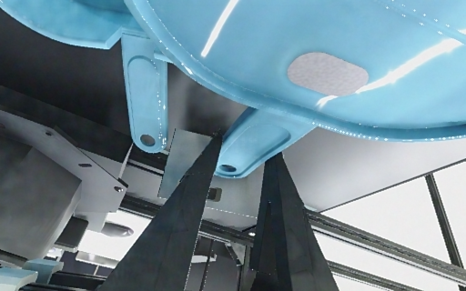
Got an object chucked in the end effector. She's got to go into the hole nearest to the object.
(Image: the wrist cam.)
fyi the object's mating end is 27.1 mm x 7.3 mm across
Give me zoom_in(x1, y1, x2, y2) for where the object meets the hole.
zoom_in(150, 90, 320, 260)
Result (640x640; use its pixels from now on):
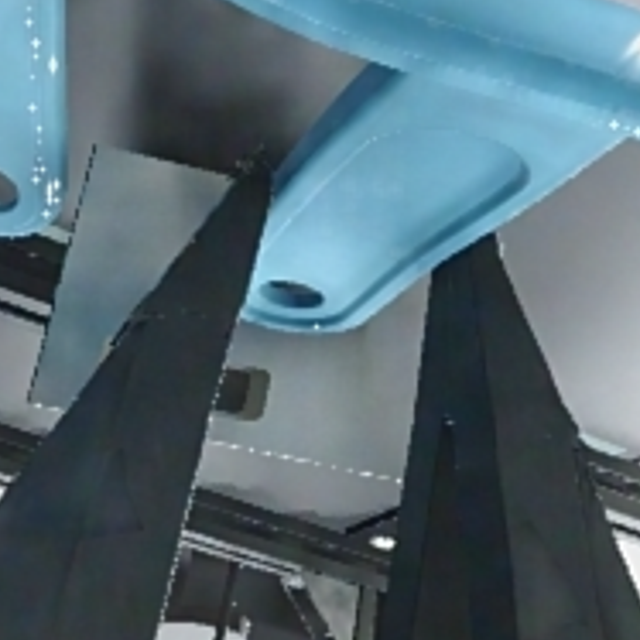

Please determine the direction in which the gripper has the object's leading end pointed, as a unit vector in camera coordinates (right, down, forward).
[-0.35, 0.37, 0.86]

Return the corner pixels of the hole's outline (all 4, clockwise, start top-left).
x=106, y=334, x=273, y=370, x=261, y=426, x=92, y=390

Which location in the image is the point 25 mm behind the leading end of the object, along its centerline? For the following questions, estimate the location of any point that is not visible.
x=316, y=263

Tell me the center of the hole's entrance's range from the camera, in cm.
17.2 cm

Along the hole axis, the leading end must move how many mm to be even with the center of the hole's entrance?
Unclear from nearly end-on: probably 0 to 7 mm. A side view would help.

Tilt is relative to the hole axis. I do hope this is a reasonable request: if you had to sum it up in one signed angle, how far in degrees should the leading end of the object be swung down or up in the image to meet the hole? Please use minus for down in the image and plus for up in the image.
+12.4°

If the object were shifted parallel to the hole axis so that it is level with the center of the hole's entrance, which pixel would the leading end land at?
x=264, y=310

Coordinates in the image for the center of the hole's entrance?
x=183, y=380

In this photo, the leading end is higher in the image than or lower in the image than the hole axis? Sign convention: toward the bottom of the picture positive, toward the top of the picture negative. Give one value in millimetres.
-12

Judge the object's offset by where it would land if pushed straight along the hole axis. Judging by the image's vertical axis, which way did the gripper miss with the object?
Up

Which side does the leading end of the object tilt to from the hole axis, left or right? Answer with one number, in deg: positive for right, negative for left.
-12.0

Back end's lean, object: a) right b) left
a

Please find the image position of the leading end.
x=265, y=309
